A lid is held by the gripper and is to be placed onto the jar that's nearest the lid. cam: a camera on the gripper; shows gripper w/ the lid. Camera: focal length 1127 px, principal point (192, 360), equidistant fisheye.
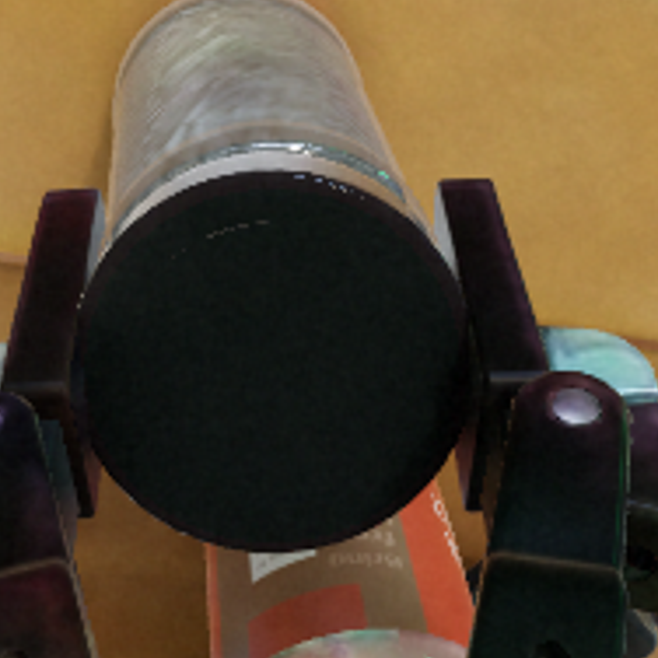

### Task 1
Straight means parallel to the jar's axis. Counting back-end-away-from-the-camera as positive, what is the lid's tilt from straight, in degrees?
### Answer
-16 degrees

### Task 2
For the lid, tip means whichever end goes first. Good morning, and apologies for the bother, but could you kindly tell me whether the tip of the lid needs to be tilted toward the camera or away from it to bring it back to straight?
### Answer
Toward

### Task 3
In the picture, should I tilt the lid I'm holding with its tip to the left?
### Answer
Yes
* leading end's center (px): (272, 338)
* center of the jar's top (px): (272, 310)
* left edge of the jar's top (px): (97, 338)
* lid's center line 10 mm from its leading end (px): (272, 366)
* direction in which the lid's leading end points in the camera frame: [0.07, -0.33, 0.94]
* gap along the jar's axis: 6.5 mm
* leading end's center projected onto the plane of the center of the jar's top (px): (268, 310)
